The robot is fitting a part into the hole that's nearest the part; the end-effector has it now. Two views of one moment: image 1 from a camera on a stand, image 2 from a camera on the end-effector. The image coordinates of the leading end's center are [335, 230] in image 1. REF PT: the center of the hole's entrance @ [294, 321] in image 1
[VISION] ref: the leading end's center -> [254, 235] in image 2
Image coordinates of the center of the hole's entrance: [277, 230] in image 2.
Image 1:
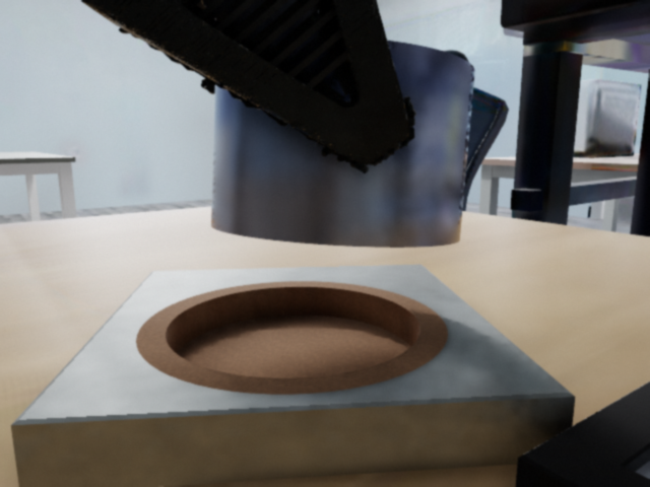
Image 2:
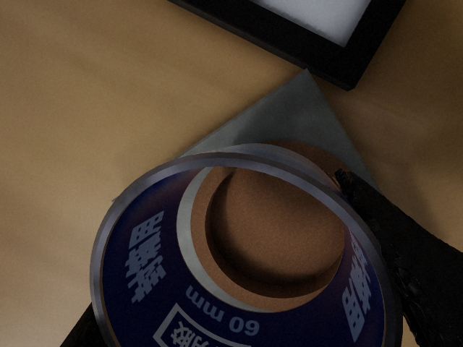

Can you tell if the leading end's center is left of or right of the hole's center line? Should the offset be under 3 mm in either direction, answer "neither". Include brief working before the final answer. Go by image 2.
Leading end at [254, 235], hole at [277, 230]
Gap along the axis ≈ 31.0 mm
Pushed straight in, it lands at [257, 213]
Its miss has a component of 20.8 px left
Scale that way ≈ 1.77 px/mm
Offset = 20.8 / 1.77 = 11.8 mm
Answer: Left
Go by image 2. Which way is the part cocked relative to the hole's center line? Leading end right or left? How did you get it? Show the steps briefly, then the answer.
Leading end at [254, 235]
50 mm back along its center line: [227, 303]
If it were straight, that would be at [244, 308]
The difference has a component of 17.3 px left
At about 3.65 px/mm, that's 17.3 / 3.65 = 4.7 mm
Its rear end leans asin(4.7 / 50) = 5° that way, so its leading end points right
Answer: Right
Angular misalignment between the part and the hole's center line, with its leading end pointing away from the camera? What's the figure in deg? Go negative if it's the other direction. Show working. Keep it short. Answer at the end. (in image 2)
Leading end at [254, 235]
50 mm back along its center line: [227, 303]
If it were straight, that would be at [244, 308]
The difference has a component of 2.7 px toward the camera
At about 3.31 px/mm, that's 2.7 / 3.31 = 0.8 mm
Its rear end leans asin(0.8 / 50) = 1° that way, so its leading end points away from the camera
Answer: 1
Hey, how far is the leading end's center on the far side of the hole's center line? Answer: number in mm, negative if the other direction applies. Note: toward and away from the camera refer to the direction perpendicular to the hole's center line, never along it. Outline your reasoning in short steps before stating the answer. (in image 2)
Image 2: leading end at [254, 235], hole at [277, 230]
Image 1: leading end at [335, 230], hole at [294, 321]
Let g be the gap along the axis, d the offset away from image 2's camera, and s the offset to the right in image 2
s ≈ -11.8 mm
In image 2 it looks 1.4 mm out along the axis: 0.37 g + 0.92 d + 0.09 s = 1.4
In image 1 it looks 30.9 mm out along the axis: 0.94 g + 0.17 d - 0.3 s = 30.9
Solving: g = 30.9 mm, d = -9.7 mm
Answer: -9.7
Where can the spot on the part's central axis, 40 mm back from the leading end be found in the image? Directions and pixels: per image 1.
[342, 111]
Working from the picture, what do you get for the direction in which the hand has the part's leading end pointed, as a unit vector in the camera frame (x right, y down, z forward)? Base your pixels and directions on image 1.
[-0.06, 0.99, 0.12]
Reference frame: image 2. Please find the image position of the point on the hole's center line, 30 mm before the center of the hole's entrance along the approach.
[280, 255]
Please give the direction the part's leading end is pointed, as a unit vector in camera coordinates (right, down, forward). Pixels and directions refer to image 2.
[0.23, -0.15, 0.96]
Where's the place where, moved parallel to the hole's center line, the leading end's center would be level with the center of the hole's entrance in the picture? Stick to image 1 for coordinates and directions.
[334, 315]
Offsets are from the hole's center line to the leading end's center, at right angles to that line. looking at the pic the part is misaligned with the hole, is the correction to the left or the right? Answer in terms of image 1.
to the left
